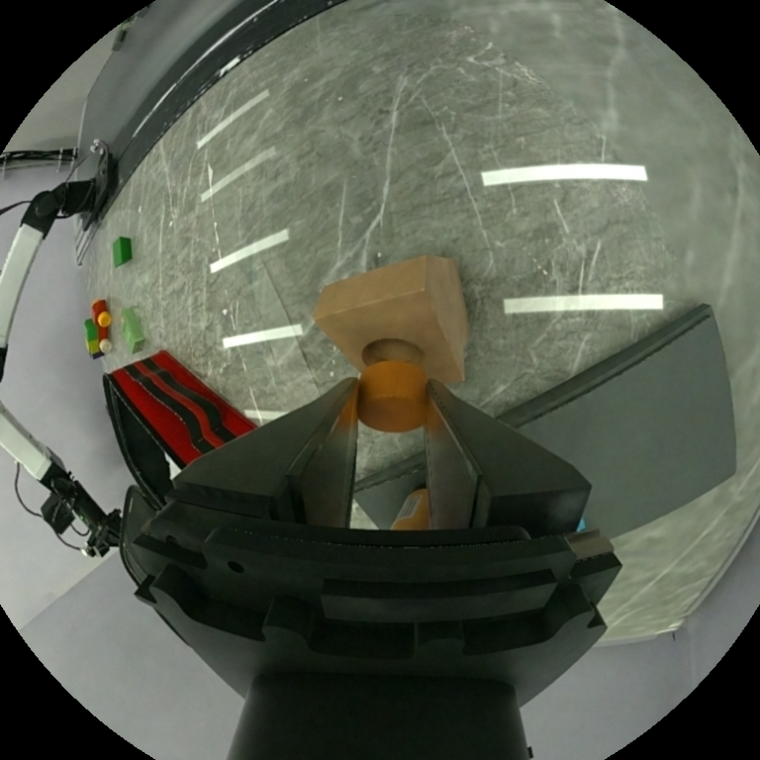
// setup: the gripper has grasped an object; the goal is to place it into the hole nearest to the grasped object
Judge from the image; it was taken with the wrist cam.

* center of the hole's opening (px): (393, 359)
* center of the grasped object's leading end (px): (394, 383)
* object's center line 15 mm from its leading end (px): (393, 416)
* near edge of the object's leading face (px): (396, 360)
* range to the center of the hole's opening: 13.5 cm
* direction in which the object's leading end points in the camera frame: [0.05, -0.80, 0.60]
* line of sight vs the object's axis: 54 degrees
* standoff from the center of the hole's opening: 16.2 mm
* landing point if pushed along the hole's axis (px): (397, 351)
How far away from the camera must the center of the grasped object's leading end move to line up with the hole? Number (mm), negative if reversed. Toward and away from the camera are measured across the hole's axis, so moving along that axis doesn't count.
6.1
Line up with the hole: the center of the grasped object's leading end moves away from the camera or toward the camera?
away
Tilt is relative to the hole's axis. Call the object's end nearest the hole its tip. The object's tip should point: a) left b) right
b
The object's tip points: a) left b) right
a
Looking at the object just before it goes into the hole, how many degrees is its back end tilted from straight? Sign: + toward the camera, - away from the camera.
+6°
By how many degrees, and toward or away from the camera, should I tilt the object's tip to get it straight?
6 degrees, toward the camera.
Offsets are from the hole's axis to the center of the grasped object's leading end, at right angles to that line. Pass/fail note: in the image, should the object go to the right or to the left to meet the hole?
To the left
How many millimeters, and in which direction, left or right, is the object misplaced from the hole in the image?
1.3 mm, right
